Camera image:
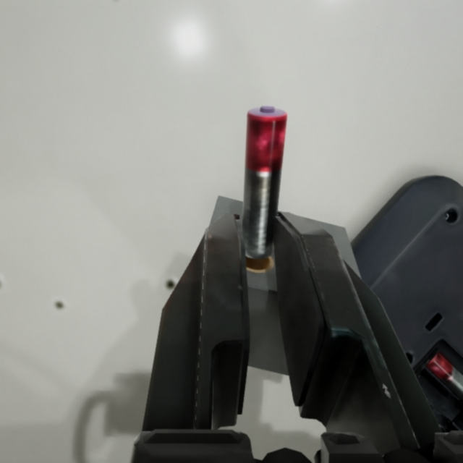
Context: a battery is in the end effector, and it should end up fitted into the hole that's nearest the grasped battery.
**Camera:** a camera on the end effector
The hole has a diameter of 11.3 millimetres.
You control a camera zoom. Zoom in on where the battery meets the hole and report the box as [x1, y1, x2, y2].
[170, 140, 350, 320]
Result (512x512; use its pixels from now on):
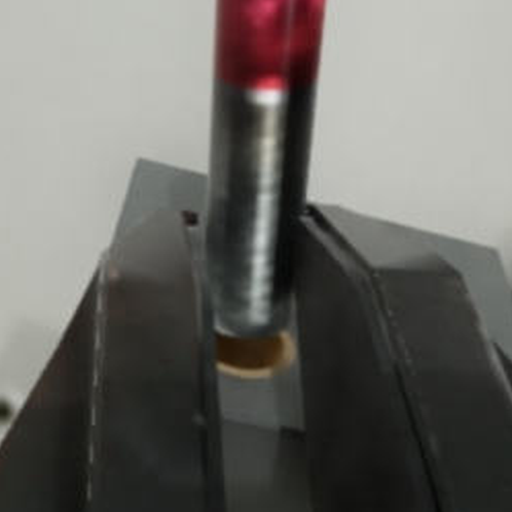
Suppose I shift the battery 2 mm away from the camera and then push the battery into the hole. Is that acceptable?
Not yet. Swing the battery's back end 12 degrees right, pivoting on its leading end. Then make that move, and push it straight in.
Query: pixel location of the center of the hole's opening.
(237, 337)
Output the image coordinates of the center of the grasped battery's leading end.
(247, 316)
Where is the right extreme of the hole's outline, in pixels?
(284, 353)
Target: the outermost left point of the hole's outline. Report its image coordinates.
(190, 321)
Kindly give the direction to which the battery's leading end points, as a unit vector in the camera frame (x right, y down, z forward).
[-0.02, 0.85, 0.53]
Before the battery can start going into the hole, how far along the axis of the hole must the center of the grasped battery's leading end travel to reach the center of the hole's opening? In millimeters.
4 mm
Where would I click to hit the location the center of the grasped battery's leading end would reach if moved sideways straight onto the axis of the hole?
(247, 307)
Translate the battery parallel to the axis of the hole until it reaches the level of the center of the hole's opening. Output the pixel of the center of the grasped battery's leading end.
(237, 346)
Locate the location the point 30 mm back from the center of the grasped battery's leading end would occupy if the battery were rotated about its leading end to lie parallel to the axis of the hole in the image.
(329, 70)
